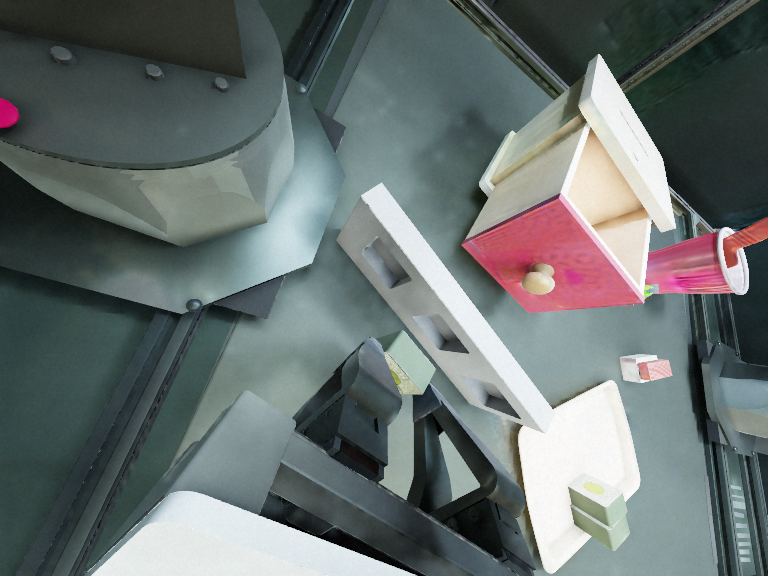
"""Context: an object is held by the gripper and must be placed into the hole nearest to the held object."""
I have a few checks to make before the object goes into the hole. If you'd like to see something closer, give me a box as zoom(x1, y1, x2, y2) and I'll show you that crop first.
zoom(330, 250, 490, 410)
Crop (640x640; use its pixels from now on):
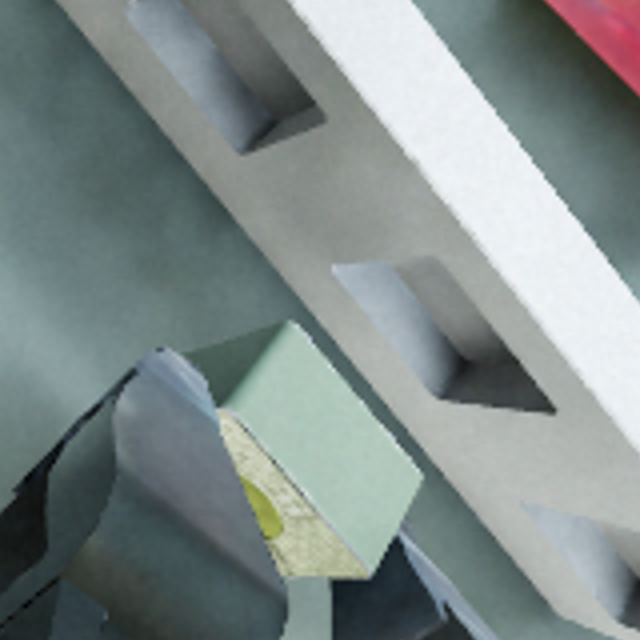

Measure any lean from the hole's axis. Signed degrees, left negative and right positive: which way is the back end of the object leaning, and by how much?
+7°

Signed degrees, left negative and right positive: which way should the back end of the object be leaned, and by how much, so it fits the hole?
-7°

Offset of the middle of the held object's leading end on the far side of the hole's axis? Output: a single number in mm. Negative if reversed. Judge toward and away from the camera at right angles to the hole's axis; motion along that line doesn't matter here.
-8.9

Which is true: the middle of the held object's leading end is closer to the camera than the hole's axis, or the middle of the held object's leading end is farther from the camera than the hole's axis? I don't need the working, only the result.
Closer

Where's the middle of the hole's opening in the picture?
(435, 335)

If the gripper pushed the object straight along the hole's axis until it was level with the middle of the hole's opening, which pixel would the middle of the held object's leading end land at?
(406, 285)

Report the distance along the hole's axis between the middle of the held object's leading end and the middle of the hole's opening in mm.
34.7 mm

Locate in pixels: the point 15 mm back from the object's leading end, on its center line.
(252, 474)

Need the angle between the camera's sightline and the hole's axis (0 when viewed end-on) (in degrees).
65°

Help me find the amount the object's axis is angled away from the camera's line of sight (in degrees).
60°

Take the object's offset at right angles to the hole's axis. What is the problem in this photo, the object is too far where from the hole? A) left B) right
A

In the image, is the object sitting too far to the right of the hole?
No

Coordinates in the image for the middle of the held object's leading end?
(294, 412)

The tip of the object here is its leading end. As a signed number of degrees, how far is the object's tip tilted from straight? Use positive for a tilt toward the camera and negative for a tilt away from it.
-14°

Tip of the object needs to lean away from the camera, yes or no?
No
